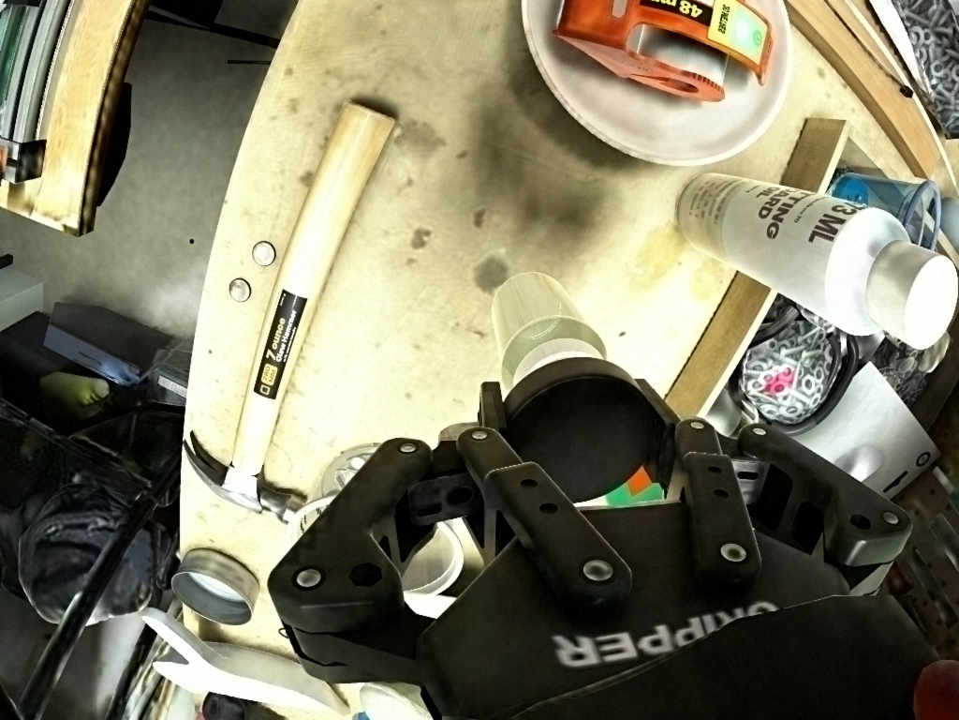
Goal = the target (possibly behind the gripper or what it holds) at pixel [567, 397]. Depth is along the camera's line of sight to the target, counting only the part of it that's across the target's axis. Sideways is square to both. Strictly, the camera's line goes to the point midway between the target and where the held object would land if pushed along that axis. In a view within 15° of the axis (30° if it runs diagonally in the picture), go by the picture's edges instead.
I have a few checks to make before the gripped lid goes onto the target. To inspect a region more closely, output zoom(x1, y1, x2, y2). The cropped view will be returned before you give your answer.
zoom(420, 240, 690, 510)
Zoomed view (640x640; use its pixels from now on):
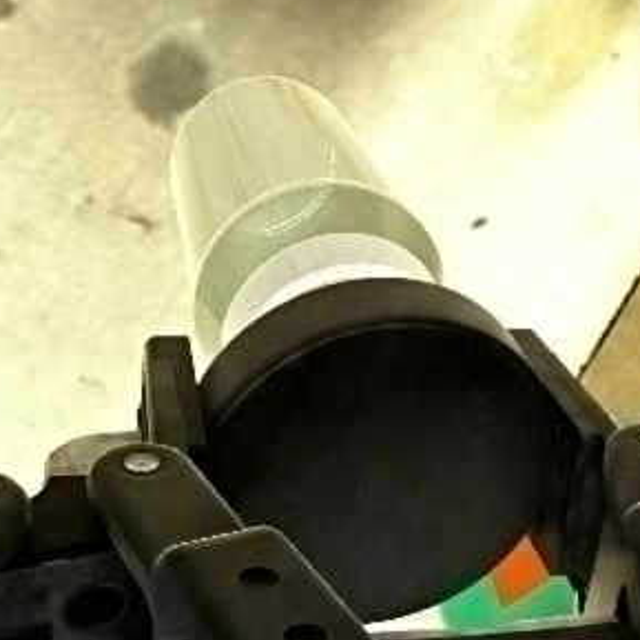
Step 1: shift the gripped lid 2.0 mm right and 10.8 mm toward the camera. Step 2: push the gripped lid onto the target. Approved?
Not yet. That move goes the wrong way. Move the gripped lid 2.0 mm right and 10.8 mm away from the camera. Then slide it straight on.
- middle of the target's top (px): (349, 372)
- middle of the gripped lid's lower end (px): (361, 439)
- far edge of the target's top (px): (383, 462)
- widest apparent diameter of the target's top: 239 px
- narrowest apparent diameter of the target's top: 199 px
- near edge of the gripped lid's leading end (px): (301, 292)
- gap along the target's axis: 33.0 mm
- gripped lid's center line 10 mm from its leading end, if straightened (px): (377, 482)
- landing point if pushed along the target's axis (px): (317, 325)
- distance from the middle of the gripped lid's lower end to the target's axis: 10.9 mm
